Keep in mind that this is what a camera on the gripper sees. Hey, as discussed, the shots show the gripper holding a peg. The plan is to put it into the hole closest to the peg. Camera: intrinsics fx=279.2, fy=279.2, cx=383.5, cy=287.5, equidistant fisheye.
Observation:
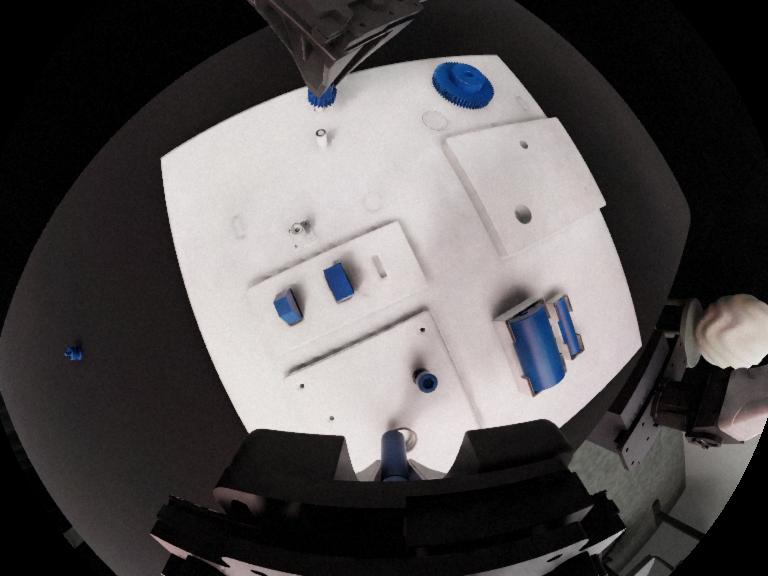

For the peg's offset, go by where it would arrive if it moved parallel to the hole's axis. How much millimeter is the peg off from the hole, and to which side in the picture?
6 mm to the left

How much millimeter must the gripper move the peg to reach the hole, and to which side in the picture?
6 mm to the right

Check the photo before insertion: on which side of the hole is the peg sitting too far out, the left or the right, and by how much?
The left, 6 mm

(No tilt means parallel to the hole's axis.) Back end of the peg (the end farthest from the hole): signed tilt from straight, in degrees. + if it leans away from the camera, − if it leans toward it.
3°

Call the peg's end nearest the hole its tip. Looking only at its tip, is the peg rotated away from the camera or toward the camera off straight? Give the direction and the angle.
Toward the camera, 3°

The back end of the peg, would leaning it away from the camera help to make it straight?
No

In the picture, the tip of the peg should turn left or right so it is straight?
left

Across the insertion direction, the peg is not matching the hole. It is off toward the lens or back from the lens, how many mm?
Toward the lens, 9 mm.

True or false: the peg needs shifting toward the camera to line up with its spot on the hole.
False

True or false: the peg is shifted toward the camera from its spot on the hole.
True
